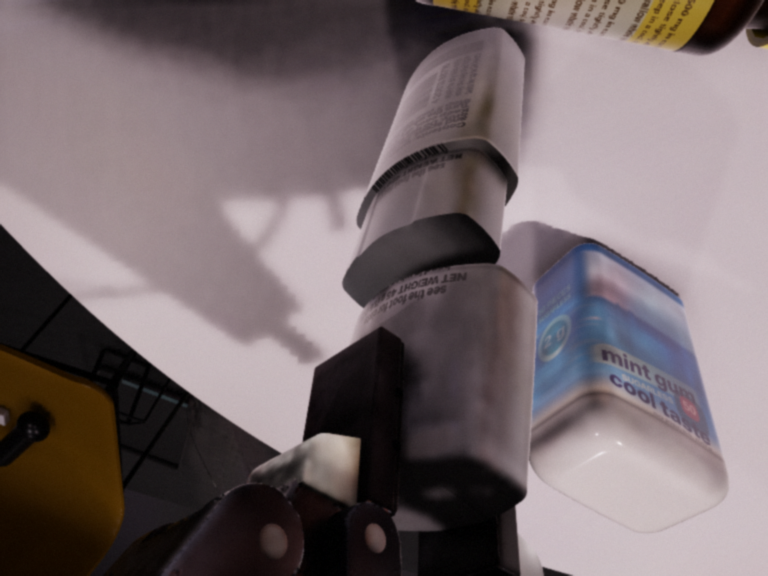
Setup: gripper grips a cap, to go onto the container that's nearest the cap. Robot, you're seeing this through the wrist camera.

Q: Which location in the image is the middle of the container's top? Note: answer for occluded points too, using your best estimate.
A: [417, 271]
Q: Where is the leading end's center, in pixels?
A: [441, 315]
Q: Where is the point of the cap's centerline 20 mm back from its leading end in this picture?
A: [429, 387]
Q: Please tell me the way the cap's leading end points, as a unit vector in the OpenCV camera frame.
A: [0.18, -0.76, 0.63]
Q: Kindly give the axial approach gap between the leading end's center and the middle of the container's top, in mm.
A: 5.4
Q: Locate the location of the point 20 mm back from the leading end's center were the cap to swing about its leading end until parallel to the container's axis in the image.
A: [429, 381]
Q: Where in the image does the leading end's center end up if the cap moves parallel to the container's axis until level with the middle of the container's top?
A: [443, 300]
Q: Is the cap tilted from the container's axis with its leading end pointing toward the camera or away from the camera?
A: toward
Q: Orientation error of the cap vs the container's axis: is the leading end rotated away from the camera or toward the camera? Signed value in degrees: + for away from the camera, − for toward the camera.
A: -6
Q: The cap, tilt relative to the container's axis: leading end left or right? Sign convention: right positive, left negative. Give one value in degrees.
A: -1
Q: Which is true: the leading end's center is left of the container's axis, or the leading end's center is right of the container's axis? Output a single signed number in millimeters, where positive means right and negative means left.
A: 7.6
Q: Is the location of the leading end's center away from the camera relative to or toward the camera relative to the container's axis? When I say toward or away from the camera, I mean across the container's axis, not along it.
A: away
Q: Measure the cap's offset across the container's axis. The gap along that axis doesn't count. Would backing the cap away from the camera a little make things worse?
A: Yes
